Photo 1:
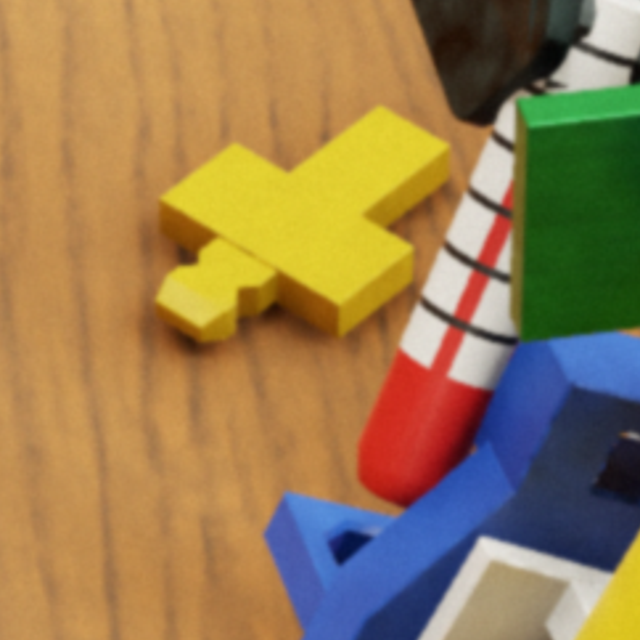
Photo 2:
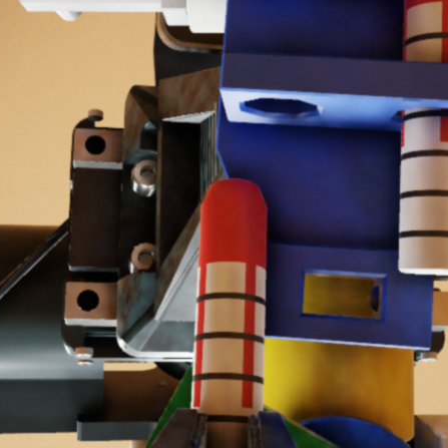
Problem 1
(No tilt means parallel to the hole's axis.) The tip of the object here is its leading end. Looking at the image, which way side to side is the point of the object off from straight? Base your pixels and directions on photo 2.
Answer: Left

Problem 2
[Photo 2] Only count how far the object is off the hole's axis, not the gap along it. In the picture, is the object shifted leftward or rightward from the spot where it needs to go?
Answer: It's shifted leftward.

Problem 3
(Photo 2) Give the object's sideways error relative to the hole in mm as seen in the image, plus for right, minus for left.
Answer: -5.6 mm

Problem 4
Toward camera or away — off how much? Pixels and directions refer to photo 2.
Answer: 6.0 mm away from the camera.

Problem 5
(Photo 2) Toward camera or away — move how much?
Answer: 6.0 mm toward the camera.

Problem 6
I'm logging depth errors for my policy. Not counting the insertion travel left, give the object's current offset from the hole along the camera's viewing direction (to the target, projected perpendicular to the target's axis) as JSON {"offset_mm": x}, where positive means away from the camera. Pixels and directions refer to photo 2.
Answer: {"offset_mm": 6.0}

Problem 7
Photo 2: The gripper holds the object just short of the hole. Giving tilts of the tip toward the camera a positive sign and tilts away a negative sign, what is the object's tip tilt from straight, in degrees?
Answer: -13°

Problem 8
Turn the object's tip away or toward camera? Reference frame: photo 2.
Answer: toward

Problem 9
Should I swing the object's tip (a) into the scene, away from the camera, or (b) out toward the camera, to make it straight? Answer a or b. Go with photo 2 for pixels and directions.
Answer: b
